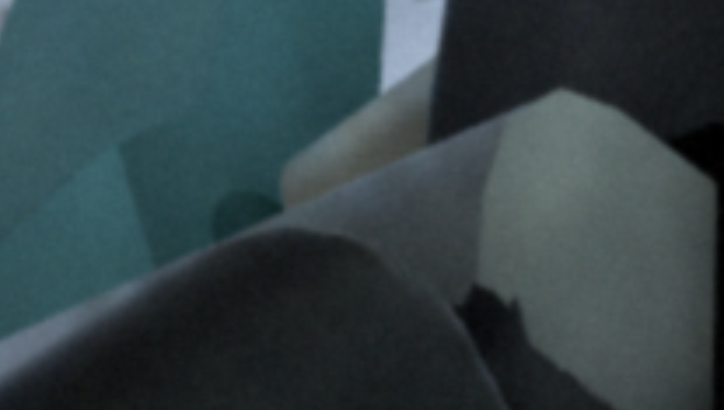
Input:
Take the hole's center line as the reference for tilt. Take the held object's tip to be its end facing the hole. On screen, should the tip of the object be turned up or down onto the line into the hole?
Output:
down
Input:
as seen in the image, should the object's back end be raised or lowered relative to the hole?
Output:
it should be raised.
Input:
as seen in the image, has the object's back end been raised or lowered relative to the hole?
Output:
it's been lowered.
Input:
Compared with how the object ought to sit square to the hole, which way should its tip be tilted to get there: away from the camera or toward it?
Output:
Away from the camera
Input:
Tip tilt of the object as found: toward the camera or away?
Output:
As found, the tip is tilted 4° toward the camera.
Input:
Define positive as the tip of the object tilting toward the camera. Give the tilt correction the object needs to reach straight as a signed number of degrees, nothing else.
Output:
-4
